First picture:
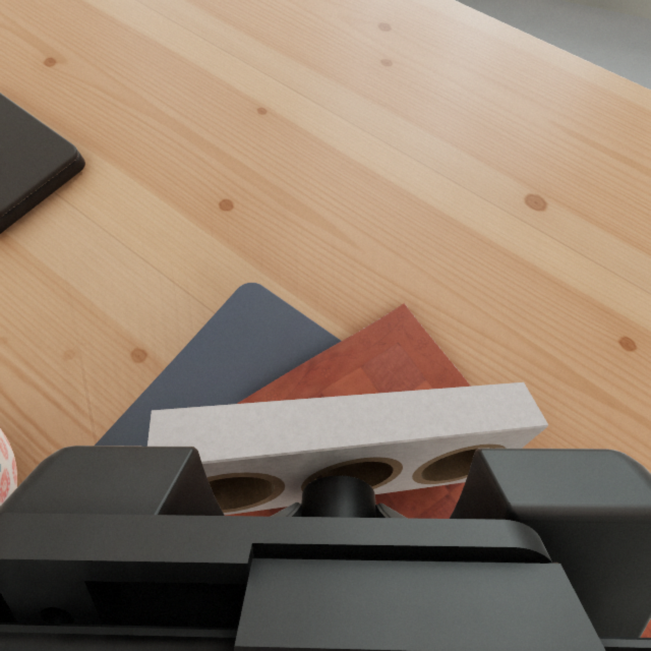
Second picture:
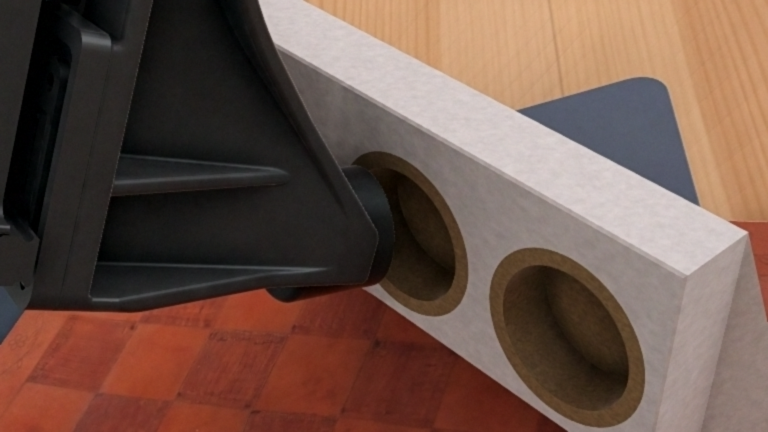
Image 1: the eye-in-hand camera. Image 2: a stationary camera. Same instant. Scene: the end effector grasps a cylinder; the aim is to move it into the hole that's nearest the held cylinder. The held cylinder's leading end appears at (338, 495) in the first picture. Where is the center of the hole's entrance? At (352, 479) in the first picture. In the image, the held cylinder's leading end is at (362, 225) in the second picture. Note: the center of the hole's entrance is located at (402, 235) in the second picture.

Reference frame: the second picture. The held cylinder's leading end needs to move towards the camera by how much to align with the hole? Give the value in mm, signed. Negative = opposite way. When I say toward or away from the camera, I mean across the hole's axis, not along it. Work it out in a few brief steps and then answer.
The second picture: leading end at (362, 225), hole at (402, 235)
The first picture: leading end at (338, 495), hole at (352, 479)
Let g be the gap along the axis, d the offset away from the second picture's camera, and s the offset downward in the second picture
s ≈ -6.6 mm
In the second picture it looks 7.2 mm out along the axis: 0.83 g + 0.56 d + 0.01 s = 7.2
In the first picture it looks -6.7 mm across the axis (right is positive): -0.87 d + 0.5 s = -6.7
Solving: g = 6.1 mm, d = 3.9 mm
Answer: +3.9
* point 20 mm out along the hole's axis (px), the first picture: (363, 531)
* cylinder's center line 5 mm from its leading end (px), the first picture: (338, 507)
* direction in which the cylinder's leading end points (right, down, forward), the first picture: [0.02, -0.61, 0.79]
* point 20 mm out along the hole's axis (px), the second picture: (339, 270)
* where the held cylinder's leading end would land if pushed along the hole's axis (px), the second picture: (381, 215)
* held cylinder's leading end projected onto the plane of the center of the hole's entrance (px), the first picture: (335, 479)
